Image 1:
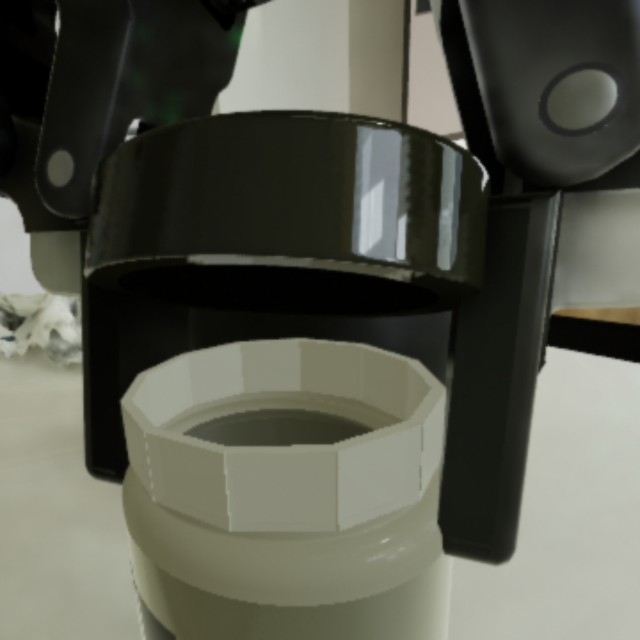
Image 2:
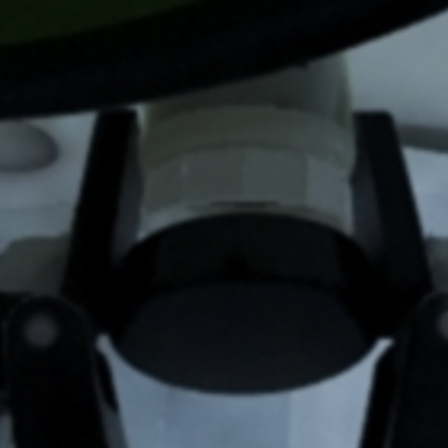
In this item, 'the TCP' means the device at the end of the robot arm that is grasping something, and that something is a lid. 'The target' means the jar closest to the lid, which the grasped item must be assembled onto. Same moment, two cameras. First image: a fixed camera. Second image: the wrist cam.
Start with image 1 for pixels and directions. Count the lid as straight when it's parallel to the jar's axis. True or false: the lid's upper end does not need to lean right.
true
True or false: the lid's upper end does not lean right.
false
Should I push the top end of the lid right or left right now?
Left
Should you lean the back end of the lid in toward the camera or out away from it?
toward
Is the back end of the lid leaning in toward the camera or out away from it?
away
